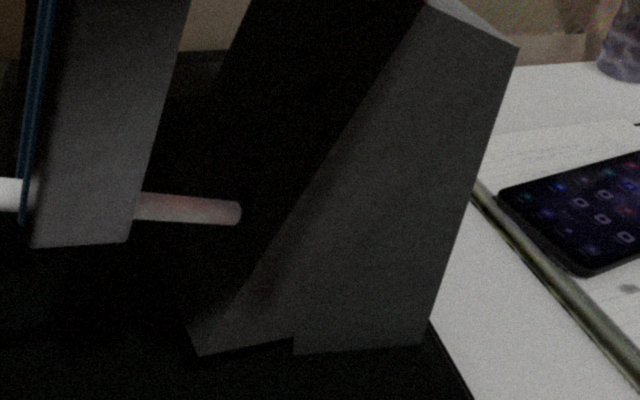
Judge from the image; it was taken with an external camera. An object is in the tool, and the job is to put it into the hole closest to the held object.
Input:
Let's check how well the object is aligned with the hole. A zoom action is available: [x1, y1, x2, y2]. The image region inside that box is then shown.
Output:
[110, 140, 270, 300]
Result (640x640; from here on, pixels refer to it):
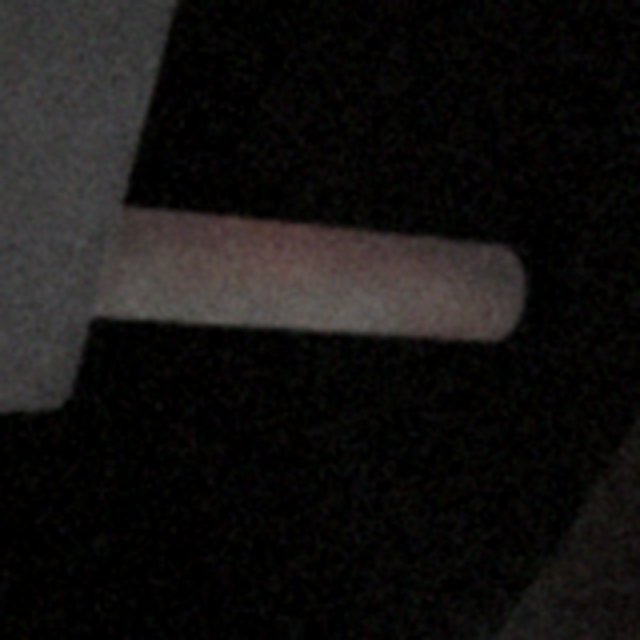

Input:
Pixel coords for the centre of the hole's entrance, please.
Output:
[539, 270]

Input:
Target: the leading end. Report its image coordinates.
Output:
[500, 293]

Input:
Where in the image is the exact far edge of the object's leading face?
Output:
[471, 293]

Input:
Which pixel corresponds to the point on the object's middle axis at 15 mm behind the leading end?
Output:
[314, 278]

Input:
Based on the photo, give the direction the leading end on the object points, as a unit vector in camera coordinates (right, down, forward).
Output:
[0.69, 0.09, 0.72]

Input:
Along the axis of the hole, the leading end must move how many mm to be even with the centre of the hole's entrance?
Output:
2.3 mm

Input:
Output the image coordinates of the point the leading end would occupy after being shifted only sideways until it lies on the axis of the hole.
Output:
[513, 270]

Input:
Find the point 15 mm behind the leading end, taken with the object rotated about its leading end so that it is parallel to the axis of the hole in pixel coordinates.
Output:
[307, 293]

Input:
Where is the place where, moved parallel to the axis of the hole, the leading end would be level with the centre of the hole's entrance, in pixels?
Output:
[527, 293]

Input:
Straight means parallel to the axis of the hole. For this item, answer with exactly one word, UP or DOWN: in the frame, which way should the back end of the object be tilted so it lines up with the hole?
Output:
DOWN

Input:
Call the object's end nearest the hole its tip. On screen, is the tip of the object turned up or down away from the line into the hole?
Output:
down

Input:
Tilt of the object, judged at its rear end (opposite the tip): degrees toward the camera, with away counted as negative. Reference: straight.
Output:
3°

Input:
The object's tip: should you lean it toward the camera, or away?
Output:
toward

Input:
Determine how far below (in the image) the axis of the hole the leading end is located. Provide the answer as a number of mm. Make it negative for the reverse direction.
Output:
1.6

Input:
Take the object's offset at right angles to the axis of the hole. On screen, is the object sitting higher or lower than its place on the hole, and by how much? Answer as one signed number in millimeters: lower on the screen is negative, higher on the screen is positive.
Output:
-1.6 mm

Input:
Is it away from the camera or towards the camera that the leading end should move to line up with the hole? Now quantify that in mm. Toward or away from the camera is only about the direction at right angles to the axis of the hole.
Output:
1.5 mm towards
